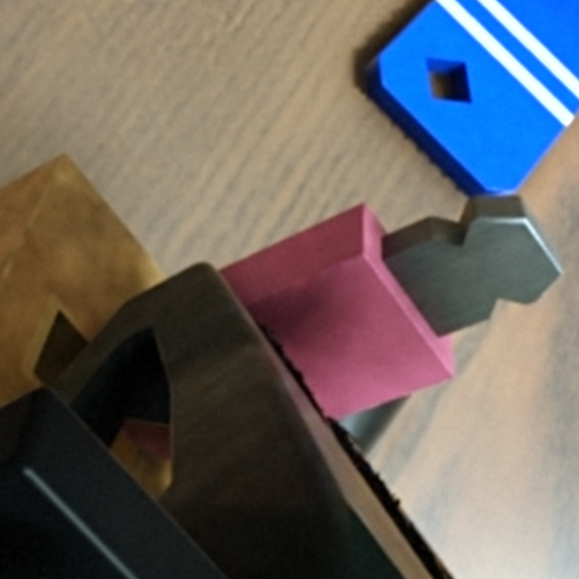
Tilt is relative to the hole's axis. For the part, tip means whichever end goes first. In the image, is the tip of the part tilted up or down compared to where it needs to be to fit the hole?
down
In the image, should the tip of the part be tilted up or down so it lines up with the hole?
up
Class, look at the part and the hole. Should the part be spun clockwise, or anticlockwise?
anticlockwise
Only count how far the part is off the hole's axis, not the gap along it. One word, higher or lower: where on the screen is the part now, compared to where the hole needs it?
lower
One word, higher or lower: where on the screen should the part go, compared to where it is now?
higher
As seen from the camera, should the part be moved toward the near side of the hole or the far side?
near
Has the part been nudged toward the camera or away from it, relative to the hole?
Away from it
